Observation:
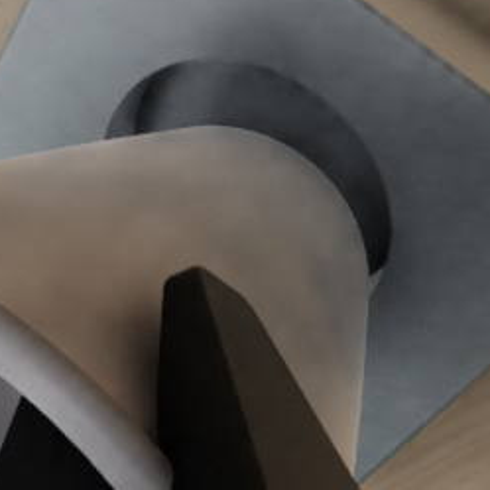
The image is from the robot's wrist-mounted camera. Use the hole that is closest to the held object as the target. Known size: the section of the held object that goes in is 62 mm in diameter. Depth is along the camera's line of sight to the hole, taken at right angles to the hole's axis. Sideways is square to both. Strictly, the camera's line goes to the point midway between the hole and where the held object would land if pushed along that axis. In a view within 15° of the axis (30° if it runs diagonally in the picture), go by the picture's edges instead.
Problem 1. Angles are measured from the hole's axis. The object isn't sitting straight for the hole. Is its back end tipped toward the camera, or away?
Toward
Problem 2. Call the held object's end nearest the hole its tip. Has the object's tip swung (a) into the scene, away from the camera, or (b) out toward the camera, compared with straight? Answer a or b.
a
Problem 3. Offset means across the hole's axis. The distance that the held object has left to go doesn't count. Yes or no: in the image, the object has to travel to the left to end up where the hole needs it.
Yes
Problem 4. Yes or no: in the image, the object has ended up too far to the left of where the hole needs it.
No
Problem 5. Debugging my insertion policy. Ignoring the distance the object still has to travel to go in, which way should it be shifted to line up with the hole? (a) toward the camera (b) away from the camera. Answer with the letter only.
a
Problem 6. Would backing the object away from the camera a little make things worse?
Yes
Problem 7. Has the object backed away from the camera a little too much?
Yes
